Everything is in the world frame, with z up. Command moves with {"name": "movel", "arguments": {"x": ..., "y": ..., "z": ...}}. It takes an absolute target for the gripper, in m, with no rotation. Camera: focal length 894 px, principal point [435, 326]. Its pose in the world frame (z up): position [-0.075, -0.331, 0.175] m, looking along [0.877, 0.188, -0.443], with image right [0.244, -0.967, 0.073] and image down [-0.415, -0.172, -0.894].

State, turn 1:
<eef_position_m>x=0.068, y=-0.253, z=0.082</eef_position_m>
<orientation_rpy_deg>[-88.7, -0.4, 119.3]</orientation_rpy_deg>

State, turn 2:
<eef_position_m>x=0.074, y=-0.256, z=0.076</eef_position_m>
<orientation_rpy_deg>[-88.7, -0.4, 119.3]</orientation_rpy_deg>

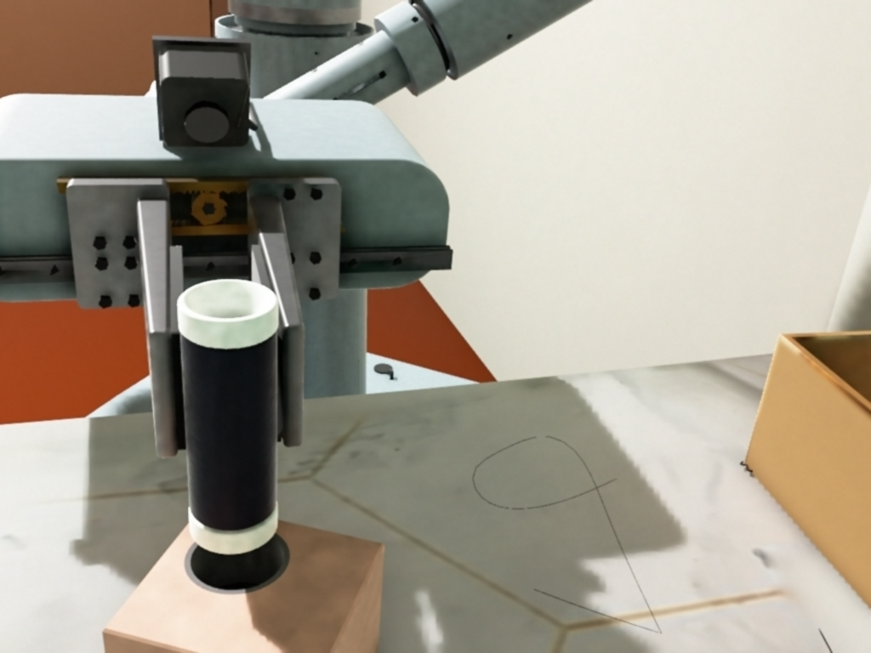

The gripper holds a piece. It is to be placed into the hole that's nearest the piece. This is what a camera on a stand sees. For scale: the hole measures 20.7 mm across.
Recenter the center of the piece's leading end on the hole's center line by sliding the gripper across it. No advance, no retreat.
{"name": "movel", "arguments": {"x": 0.072, "y": -0.257, "z": 0.076}}
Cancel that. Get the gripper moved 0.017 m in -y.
{"name": "movel", "arguments": {"x": 0.074, "y": -0.273, "z": 0.076}}
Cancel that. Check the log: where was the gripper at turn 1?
x=0.068, y=-0.253, z=0.082
